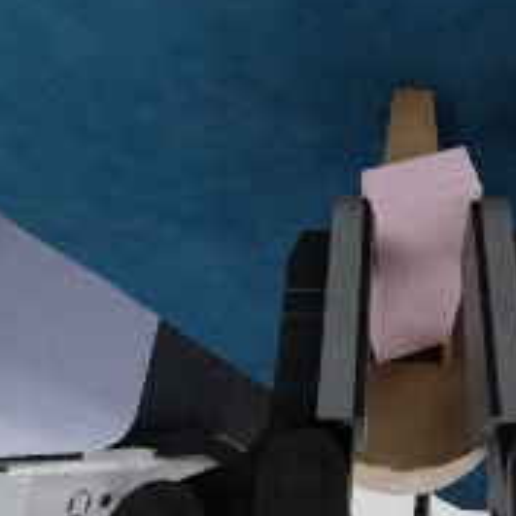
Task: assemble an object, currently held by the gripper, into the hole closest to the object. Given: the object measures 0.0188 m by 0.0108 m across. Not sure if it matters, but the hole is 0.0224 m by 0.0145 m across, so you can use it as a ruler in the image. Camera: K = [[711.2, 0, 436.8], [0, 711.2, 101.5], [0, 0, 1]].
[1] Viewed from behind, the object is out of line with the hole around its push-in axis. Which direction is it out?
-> Counterclockwise
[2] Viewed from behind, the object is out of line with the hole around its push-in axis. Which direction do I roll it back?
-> Clockwise
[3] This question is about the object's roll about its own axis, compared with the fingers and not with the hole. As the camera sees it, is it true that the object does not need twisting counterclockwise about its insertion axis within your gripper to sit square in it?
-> Yes
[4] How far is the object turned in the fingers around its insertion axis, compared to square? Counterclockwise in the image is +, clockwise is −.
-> 17°
